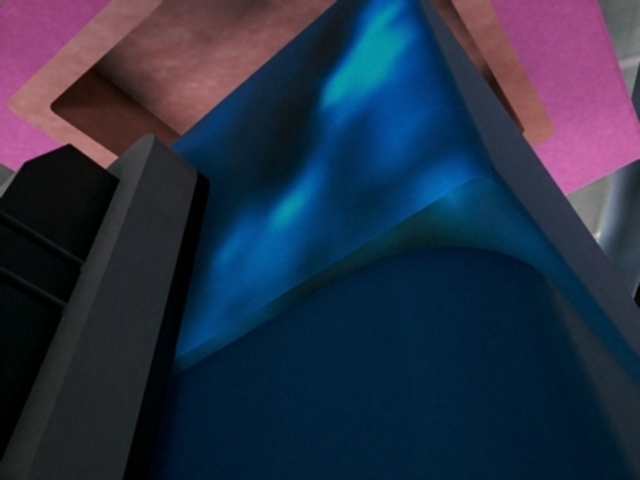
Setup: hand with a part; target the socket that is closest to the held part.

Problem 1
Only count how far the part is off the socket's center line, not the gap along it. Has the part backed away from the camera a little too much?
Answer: Yes
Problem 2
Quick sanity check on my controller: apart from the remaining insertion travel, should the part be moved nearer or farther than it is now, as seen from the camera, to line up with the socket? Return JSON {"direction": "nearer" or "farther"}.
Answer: {"direction": "nearer"}
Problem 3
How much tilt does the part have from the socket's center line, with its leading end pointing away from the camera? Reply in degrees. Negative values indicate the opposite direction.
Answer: 8
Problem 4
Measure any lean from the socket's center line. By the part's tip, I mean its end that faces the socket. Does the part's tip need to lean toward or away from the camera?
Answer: It needs to lean toward the camera.
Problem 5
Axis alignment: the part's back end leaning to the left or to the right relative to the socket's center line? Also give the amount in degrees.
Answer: Left, 4°
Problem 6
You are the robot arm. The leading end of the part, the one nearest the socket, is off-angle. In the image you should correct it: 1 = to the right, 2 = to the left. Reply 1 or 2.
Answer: 2
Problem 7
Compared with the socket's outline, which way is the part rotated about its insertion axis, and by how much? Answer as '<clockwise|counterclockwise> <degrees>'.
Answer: counterclockwise 3
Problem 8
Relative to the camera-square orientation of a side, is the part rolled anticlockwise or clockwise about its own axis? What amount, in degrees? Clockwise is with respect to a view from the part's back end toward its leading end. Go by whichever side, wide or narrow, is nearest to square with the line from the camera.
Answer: Anticlockwise, 35°
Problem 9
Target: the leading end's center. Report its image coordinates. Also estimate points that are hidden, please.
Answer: (345, 262)
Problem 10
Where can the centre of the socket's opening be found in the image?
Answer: (306, 121)
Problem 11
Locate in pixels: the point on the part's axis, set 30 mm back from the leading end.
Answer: (359, 445)
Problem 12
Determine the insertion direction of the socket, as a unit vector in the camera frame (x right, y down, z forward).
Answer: [-0.11, -0.76, 0.64]
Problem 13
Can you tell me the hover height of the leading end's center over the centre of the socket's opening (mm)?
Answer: 34 mm
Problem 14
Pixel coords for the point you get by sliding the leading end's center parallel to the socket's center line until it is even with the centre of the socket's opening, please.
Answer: (320, 125)
